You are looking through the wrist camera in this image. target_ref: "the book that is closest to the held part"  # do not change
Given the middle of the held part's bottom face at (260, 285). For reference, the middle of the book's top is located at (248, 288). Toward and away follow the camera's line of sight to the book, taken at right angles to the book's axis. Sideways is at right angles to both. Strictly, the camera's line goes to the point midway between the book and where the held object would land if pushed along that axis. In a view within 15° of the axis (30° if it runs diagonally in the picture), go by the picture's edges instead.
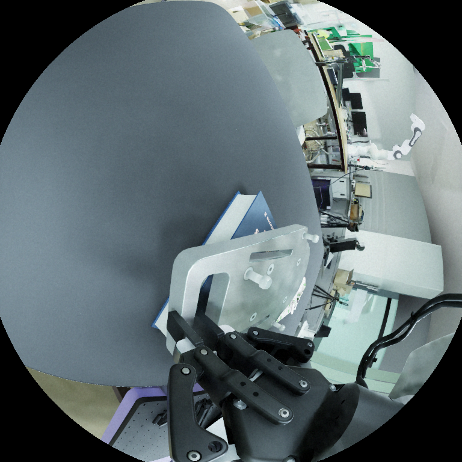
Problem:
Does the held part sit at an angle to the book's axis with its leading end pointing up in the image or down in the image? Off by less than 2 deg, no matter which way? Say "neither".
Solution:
up
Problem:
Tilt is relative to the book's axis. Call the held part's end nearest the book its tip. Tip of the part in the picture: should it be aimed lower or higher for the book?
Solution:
lower
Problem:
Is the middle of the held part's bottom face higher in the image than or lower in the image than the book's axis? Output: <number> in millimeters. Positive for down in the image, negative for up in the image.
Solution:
-10.9
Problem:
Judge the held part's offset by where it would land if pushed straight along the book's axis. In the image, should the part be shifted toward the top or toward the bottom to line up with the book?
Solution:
Toward the bottom
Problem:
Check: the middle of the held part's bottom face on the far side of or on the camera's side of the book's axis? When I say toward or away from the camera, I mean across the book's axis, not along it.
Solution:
camera's side
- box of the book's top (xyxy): [166, 190, 288, 353]
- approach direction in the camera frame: [-0.74, -0.15, 0.65]
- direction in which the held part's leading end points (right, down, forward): [-0.70, -0.26, 0.67]
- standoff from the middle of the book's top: 24.6 mm
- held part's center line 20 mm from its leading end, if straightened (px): (272, 289)
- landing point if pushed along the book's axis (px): (246, 279)
